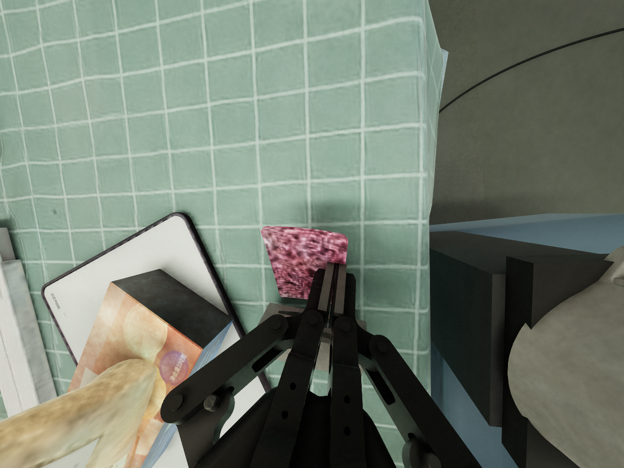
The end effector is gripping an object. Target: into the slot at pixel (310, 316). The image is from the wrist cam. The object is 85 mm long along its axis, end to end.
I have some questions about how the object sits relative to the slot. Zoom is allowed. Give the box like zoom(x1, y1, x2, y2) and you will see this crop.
zoom(220, 150, 420, 350)
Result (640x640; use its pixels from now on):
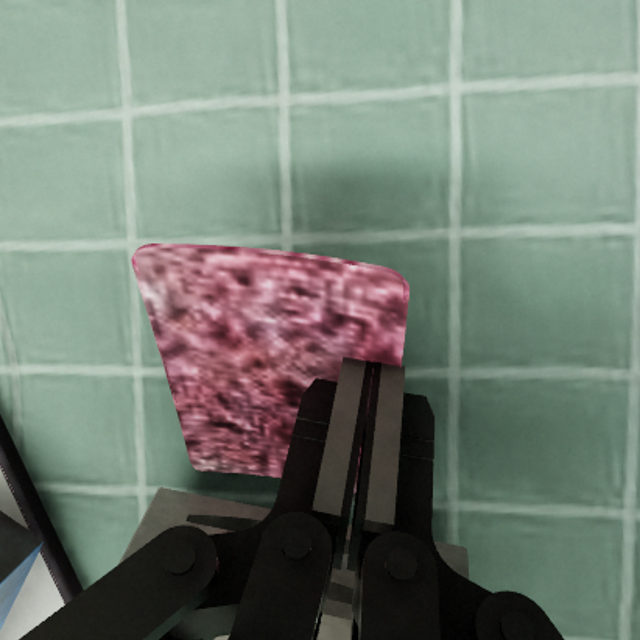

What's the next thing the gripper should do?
Swing the object's rear end 5° to the right and 18° further from the camera, pivoting on its leading end. Move the object 1.8 mm to the right and 12.9 mm nearer to the camera. Then slide it straight in.

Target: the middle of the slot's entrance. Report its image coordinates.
(290, 533)

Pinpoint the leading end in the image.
(288, 480)

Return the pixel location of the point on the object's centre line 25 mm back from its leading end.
(283, 431)

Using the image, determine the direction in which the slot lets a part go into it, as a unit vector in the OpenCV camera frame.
[-0.06, 0.90, 0.43]

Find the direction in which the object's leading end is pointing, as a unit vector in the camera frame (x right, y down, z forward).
[0.04, 0.73, 0.69]

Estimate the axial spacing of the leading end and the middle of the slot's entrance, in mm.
6.0

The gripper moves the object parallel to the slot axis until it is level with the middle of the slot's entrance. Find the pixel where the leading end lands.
(287, 497)

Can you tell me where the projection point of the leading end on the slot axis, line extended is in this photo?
(292, 517)
